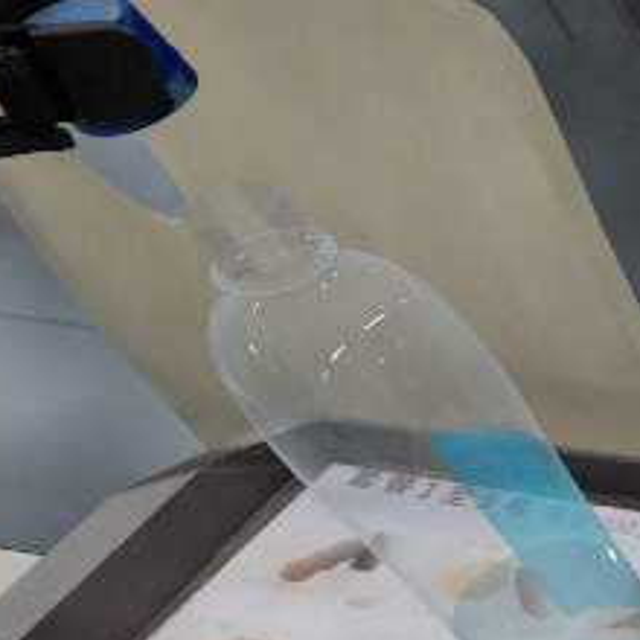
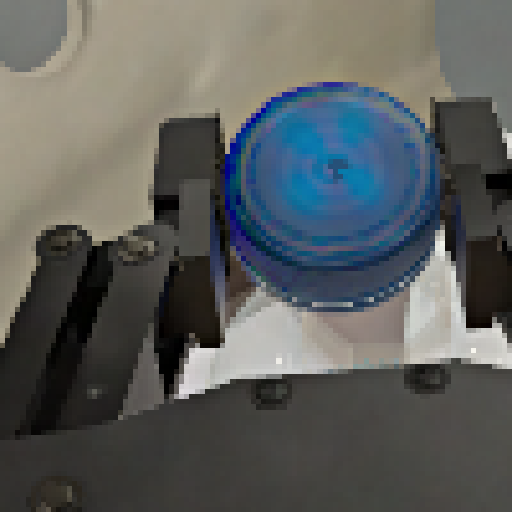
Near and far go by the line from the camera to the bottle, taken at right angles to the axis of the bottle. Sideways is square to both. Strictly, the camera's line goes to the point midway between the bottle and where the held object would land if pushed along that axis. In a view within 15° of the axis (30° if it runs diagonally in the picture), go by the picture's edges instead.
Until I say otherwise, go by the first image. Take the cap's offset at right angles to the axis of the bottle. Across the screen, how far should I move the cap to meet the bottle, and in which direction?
2.0 mm to the right
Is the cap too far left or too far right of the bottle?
left
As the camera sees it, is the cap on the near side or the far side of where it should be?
the far side
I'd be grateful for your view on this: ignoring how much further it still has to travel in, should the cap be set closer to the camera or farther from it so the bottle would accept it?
closer
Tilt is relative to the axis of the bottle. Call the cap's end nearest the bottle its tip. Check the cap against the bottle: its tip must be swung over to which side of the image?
Left
